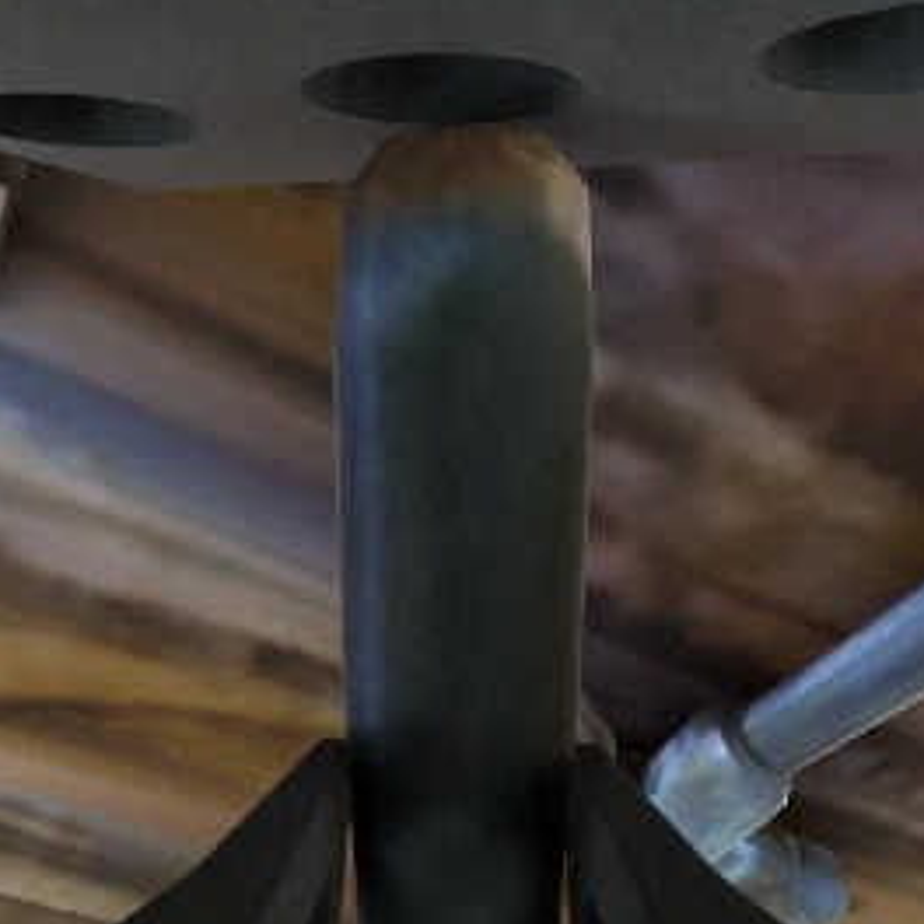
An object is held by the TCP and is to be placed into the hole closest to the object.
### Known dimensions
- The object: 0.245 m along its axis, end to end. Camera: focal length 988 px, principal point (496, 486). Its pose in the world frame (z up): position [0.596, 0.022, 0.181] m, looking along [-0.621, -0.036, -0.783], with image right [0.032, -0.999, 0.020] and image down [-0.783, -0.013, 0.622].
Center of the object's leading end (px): (465, 147)
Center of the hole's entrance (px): (441, 93)
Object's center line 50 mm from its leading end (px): (460, 607)
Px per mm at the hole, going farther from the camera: 2.9
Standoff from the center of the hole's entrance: 2.9 mm
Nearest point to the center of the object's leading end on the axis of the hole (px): (440, 124)
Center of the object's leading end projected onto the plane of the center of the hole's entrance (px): (465, 119)
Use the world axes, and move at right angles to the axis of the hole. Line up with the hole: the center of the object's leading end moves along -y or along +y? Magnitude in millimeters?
+y, 2.4 mm
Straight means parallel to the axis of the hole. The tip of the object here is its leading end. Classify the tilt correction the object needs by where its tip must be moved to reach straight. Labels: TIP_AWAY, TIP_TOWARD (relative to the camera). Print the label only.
TIP_TOWARD
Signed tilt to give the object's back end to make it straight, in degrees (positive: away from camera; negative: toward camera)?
+2°
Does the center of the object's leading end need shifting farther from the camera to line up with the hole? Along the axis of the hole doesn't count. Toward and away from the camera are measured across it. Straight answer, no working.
No
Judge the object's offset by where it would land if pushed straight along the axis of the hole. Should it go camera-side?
Yes.
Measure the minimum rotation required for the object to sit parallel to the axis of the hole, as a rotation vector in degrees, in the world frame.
[0, -2, 0]
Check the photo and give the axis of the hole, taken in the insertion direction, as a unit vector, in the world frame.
[0.85, 0.00, -0.53]
